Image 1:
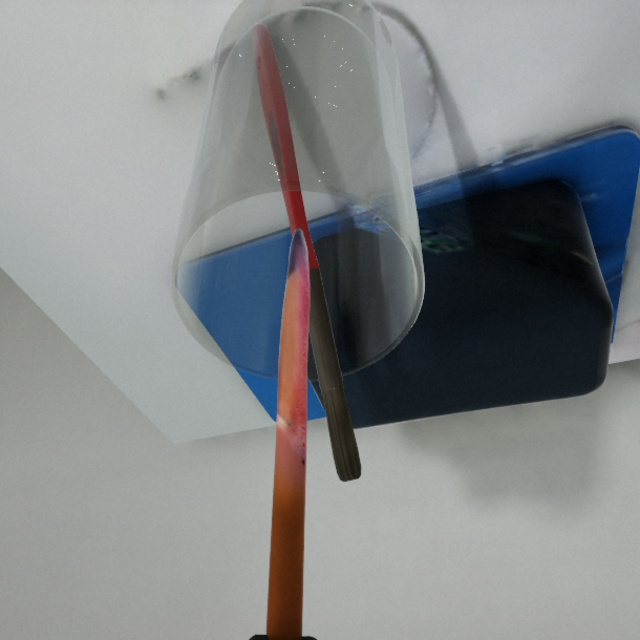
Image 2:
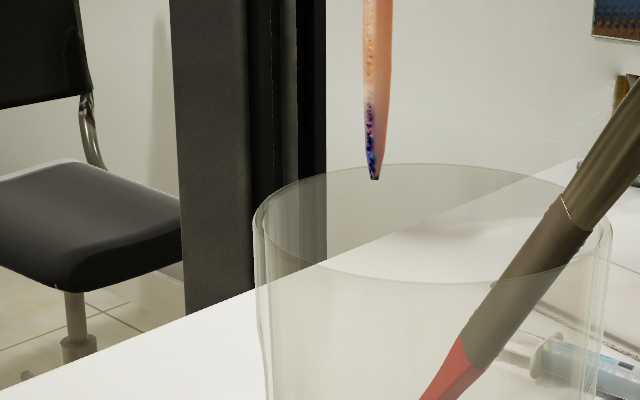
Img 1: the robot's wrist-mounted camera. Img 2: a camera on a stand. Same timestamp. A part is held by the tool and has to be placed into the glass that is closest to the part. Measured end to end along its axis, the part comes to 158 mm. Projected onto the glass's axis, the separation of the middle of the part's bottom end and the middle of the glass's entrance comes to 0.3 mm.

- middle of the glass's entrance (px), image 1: (296, 302)
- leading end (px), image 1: (298, 230)
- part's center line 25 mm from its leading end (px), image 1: (296, 295)
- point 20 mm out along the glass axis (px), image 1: (295, 349)
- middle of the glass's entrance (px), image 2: (430, 214)
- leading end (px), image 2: (374, 180)
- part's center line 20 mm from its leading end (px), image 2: (376, 105)
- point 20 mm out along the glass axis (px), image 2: (432, 132)
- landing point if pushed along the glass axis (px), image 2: (374, 181)
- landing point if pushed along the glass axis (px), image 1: (298, 229)
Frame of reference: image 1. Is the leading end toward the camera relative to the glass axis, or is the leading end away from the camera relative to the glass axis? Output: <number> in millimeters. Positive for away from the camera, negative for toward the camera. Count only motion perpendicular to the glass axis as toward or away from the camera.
-27.7
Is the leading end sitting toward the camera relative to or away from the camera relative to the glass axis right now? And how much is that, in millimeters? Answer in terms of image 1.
toward, 27.7 mm
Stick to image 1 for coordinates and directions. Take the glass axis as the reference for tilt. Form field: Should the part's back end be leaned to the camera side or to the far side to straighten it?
The back end should be leaned 2° to the camera side.
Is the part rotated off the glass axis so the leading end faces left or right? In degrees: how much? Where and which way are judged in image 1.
0 degrees
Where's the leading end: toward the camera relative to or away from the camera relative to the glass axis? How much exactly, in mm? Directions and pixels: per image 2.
away, 24.0 mm
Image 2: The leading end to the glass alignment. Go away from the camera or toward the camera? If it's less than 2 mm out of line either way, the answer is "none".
toward
